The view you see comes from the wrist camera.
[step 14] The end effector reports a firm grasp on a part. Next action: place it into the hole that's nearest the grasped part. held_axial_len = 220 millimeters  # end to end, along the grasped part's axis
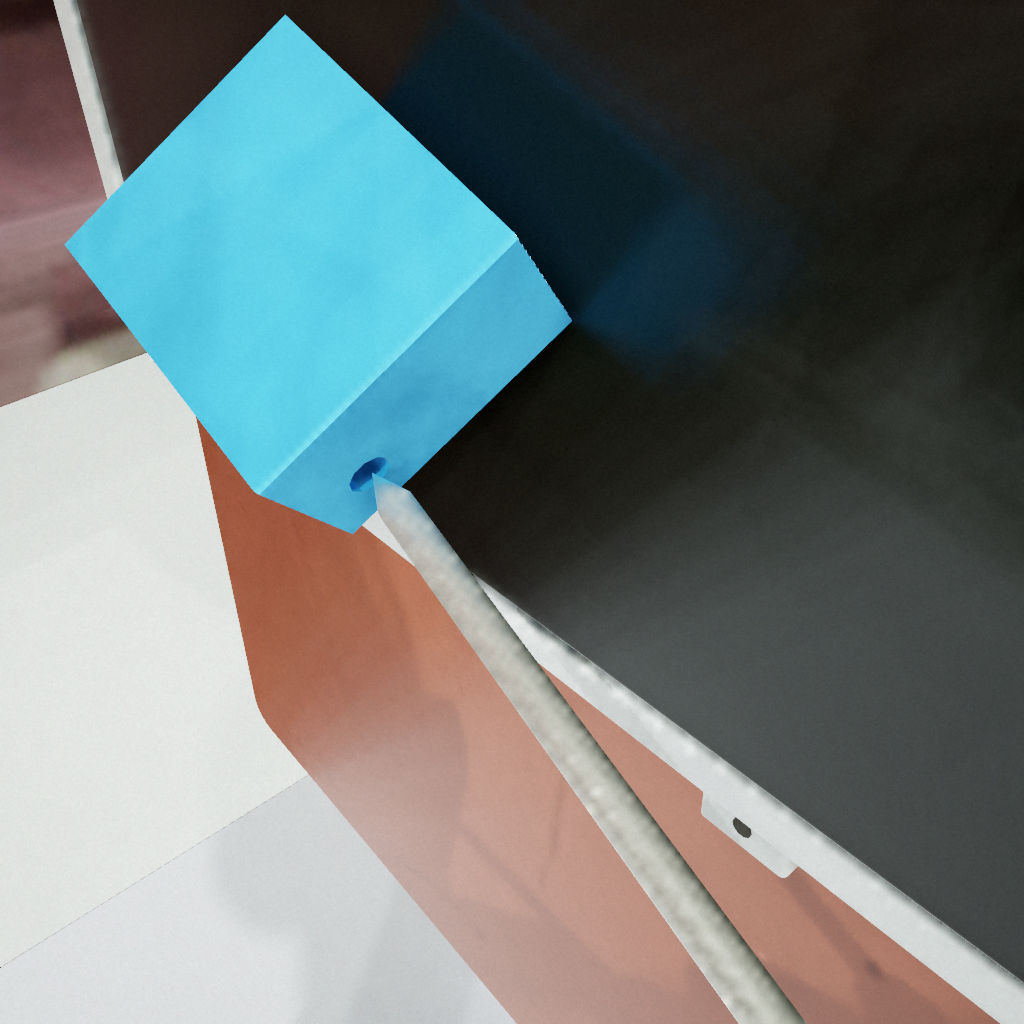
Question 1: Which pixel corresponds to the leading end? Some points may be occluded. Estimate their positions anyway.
(371, 472)
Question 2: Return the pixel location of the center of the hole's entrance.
(369, 474)
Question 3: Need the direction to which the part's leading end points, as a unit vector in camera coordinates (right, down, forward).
[-0.54, -0.67, 0.50]
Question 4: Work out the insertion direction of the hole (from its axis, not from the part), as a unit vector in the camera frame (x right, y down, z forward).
[-0.62, -0.69, 0.37]
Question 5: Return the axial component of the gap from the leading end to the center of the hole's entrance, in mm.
0.0 mm
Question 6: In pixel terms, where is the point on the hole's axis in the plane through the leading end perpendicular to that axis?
(369, 474)
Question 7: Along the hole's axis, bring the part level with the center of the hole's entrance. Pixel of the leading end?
(371, 472)
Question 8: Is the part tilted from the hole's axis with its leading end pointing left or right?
right
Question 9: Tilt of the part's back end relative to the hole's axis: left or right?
left
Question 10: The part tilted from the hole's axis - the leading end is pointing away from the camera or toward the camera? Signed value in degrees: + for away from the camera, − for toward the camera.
8
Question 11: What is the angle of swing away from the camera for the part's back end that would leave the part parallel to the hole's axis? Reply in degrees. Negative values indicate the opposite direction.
8
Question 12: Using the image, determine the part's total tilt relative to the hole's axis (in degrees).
9°
